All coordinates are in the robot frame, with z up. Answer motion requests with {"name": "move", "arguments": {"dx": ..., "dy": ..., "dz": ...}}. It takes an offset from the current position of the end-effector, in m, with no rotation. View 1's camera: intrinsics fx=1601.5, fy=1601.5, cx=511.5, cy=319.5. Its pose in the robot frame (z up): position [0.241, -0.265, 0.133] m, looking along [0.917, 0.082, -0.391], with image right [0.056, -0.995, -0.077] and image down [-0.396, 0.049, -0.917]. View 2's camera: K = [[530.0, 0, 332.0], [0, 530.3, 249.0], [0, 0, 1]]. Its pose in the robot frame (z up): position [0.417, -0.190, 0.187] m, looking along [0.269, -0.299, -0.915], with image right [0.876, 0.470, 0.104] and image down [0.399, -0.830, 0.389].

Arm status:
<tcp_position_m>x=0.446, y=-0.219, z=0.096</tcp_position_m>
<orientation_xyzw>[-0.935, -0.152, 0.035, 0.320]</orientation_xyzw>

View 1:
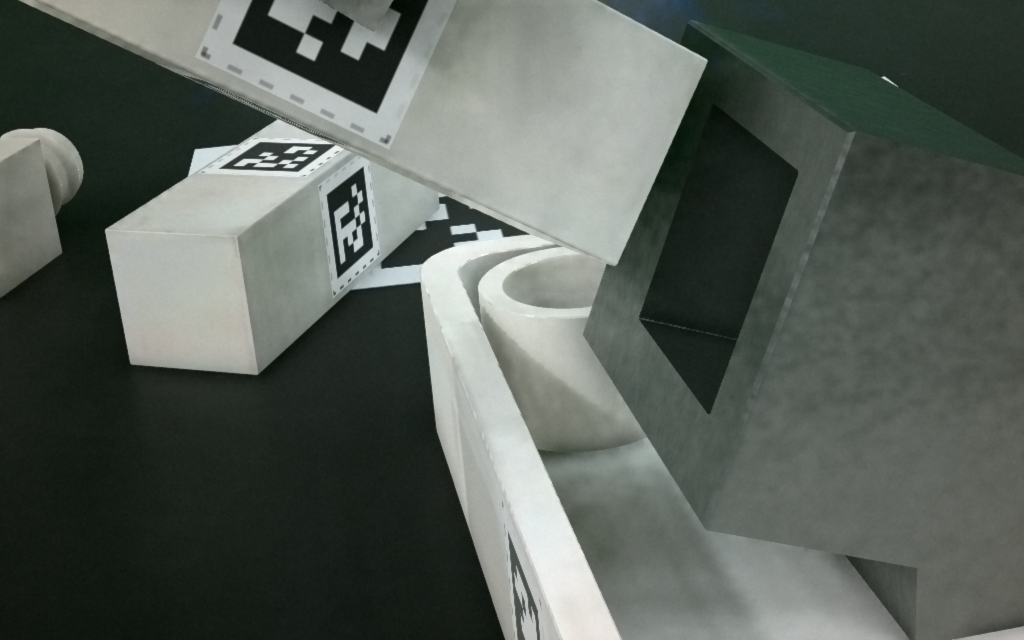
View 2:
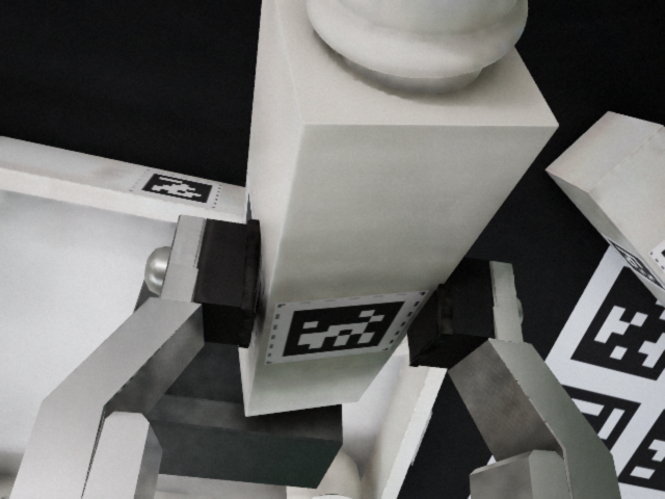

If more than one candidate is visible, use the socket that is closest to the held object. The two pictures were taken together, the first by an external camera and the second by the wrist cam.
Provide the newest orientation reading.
[-0.935, -0.152, 0.035, 0.320]

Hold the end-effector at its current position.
{"name": "move", "arguments": {"dx": 0.000, "dy": 0.000, "dz": 0.000}}
